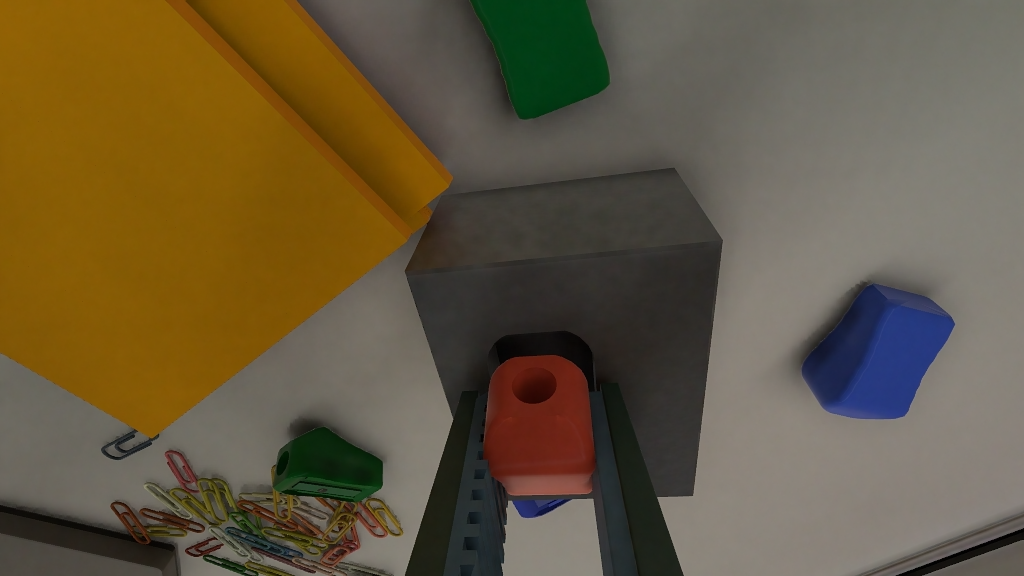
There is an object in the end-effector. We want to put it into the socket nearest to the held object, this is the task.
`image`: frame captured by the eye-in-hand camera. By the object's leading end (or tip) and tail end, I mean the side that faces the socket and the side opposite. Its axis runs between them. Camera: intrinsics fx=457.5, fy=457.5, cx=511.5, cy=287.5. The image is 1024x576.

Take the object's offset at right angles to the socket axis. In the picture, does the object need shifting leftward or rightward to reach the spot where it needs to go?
It needs shifting rightward.

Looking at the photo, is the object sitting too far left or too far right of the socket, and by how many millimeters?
Too far left, 1 mm

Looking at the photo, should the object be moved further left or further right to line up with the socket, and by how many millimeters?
Further right, 1 mm

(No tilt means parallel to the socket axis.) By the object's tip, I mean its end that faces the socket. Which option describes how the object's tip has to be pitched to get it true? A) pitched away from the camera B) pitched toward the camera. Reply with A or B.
A
